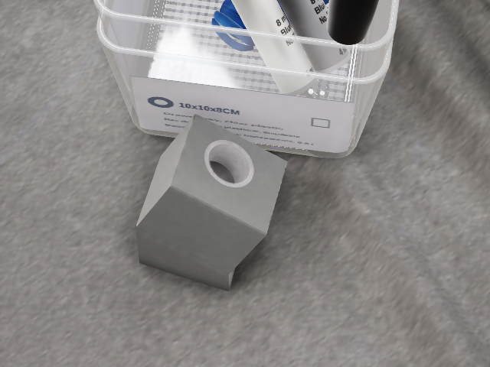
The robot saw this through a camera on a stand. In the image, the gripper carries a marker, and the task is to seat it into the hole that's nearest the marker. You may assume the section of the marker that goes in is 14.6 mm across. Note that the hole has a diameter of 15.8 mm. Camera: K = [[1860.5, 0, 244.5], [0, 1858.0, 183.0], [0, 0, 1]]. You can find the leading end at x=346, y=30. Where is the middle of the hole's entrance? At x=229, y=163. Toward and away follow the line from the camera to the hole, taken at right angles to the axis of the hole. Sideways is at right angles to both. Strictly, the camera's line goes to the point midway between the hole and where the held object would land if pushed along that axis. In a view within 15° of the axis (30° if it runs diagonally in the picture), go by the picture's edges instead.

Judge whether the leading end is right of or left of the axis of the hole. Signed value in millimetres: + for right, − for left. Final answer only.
0.5
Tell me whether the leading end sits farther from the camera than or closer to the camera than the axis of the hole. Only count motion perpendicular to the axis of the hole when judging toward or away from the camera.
farther
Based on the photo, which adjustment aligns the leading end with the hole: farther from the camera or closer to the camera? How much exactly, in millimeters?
3.7 mm closer
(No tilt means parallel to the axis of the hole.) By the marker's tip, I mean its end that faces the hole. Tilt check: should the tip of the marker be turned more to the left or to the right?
left
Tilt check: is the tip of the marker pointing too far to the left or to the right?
right
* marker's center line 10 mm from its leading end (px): x=351, y=11
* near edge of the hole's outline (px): x=217, y=176
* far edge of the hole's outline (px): x=240, y=150
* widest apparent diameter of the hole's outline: 45 px
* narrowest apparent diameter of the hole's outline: 34 px
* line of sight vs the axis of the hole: 41 degrees
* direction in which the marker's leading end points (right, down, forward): [-0.10, 0.55, 0.83]
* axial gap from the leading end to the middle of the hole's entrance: 80.6 mm
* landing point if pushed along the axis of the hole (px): x=235, y=158
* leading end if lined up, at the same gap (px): x=339, y=35
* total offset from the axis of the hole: 3.7 mm
